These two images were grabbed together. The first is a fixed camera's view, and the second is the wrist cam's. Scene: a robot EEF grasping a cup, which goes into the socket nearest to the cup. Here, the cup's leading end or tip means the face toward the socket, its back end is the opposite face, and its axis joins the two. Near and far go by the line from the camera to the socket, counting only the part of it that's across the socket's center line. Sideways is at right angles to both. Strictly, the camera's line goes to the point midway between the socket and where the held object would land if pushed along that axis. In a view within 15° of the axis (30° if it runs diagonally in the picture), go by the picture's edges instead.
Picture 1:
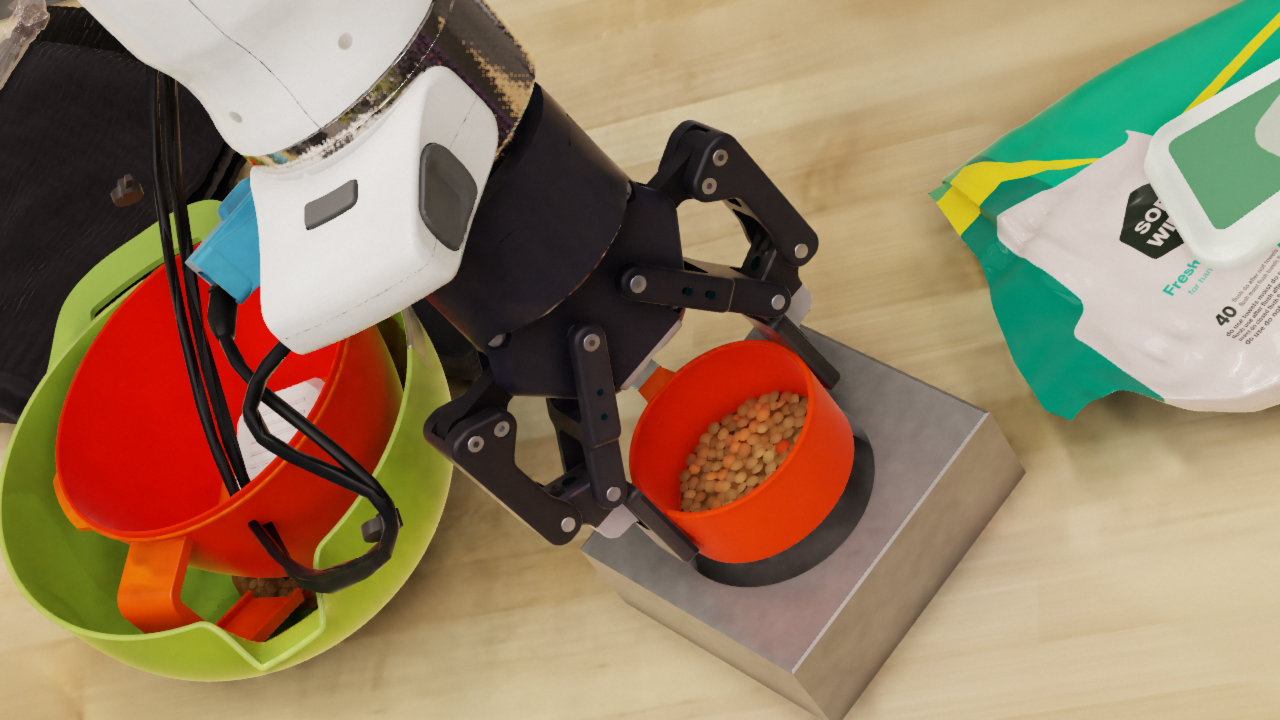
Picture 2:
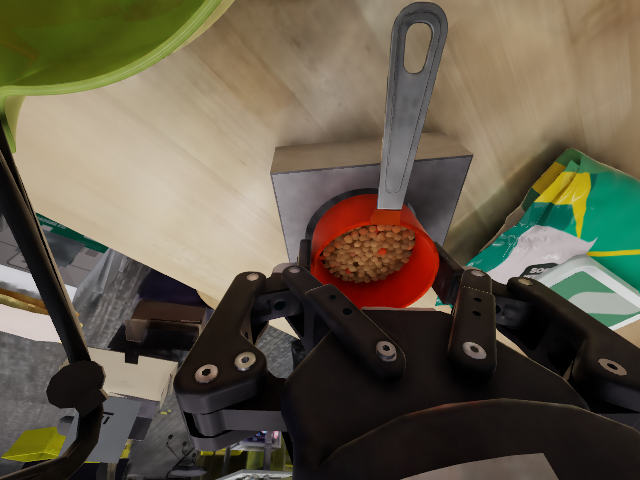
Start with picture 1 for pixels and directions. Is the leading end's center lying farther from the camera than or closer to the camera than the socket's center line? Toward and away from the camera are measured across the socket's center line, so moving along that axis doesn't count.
farther
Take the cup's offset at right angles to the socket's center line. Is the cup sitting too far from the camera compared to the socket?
Yes
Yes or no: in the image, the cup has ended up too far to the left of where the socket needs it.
No
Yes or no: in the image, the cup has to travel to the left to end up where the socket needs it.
Yes
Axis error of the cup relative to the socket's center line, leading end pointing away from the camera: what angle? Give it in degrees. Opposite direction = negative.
-5
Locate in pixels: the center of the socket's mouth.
[771, 490]
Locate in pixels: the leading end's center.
[765, 476]
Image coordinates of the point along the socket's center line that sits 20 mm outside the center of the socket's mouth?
[749, 461]
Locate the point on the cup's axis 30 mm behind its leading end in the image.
[723, 431]
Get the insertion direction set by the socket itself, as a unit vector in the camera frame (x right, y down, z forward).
[0.42, 0.55, 0.72]
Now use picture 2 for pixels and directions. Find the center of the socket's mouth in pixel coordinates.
[360, 237]
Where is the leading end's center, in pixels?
[364, 242]
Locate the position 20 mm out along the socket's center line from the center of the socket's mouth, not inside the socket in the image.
[366, 257]
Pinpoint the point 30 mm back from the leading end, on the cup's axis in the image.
[372, 271]
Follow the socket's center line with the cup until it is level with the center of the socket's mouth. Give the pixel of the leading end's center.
[363, 236]
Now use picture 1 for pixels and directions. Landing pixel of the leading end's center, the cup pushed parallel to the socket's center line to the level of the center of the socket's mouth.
[771, 485]
